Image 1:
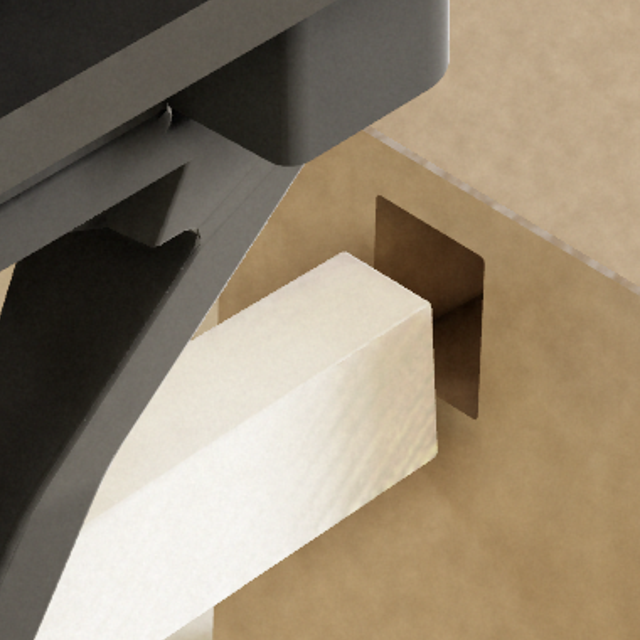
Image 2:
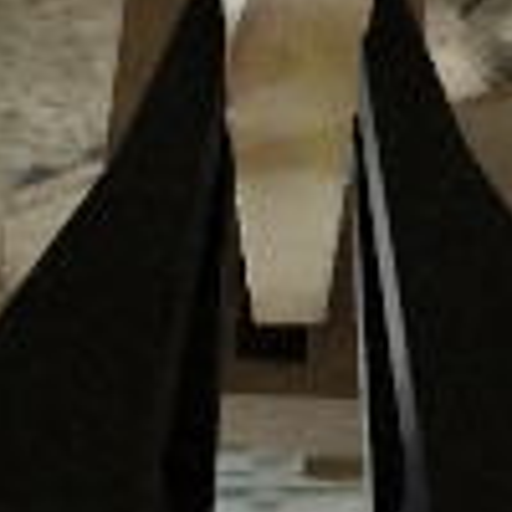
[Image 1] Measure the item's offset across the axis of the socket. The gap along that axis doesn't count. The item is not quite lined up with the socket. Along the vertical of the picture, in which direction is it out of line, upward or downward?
Downward

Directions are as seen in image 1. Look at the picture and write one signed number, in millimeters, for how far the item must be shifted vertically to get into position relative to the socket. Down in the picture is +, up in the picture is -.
-1.9 mm

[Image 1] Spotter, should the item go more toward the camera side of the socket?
Yes

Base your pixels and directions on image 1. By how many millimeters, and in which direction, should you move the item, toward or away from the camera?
5.0 mm toward the camera

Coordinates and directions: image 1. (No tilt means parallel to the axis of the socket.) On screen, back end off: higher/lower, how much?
Lower, 2°

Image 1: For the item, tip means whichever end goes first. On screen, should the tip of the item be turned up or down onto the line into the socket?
down

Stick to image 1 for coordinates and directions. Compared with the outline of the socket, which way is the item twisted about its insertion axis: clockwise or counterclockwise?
It's twisted counterclockwise.

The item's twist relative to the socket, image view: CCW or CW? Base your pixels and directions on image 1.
CCW
